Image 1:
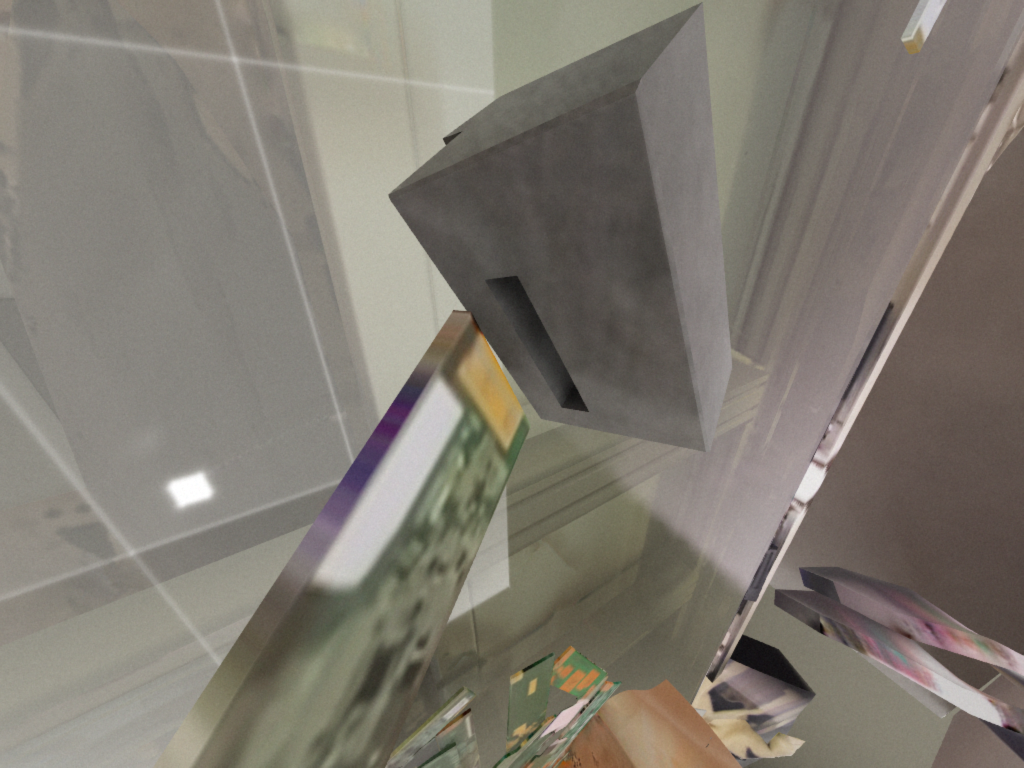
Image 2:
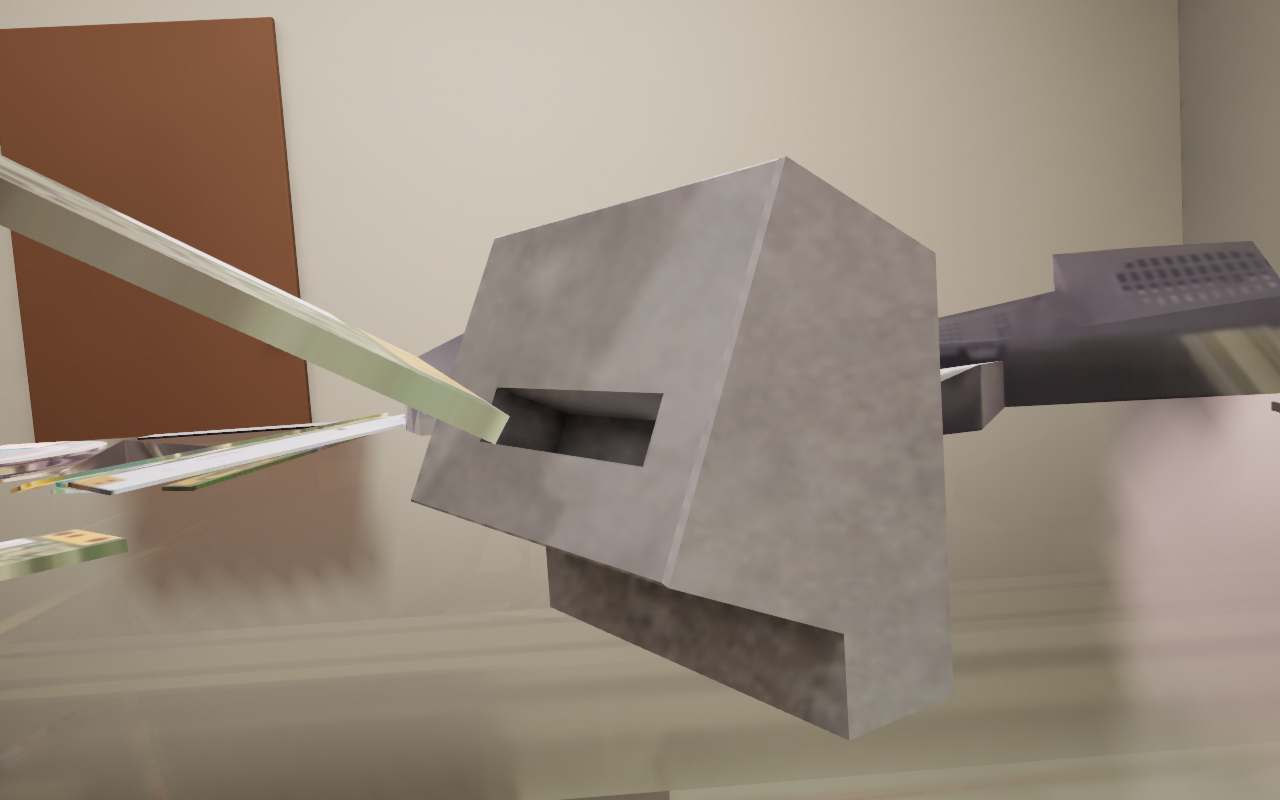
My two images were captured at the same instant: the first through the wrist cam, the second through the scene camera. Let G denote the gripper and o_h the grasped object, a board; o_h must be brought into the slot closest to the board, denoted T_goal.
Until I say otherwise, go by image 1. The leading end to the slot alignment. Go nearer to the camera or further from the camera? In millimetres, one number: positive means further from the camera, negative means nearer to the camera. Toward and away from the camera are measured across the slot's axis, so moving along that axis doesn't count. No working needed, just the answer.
5.0
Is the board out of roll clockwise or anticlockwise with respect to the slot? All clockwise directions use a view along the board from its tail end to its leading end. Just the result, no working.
Clockwise
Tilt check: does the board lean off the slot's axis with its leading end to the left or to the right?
Left
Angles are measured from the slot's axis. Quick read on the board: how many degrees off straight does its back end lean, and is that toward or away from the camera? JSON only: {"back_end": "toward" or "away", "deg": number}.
{"back_end": "toward", "deg": 2}
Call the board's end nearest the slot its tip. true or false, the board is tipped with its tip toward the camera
false
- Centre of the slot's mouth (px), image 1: (543, 354)
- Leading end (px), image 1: (500, 377)
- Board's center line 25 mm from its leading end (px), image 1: (447, 483)
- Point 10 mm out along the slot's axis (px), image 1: (525, 385)
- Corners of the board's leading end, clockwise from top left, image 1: (455, 306), (473, 307), (531, 426), (518, 422)
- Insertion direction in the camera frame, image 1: [0.47, -0.77, 0.44]
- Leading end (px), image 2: (446, 391)
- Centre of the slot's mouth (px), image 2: (558, 420)
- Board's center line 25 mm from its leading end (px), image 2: (274, 311)
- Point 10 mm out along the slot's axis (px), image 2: (496, 398)
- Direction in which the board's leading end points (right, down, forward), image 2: [0.73, 0.39, 0.55]
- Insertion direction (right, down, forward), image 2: [0.78, 0.31, 0.54]
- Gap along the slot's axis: 14.1 mm
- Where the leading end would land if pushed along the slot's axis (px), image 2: (532, 421)
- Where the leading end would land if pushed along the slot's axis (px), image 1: (529, 332)
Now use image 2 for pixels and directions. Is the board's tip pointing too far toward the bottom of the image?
Yes
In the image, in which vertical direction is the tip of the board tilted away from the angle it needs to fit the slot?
Down
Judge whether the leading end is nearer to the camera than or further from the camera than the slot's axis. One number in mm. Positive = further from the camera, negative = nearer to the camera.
7.5
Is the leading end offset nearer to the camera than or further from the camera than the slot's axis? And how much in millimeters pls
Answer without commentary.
Further, 7.5 mm
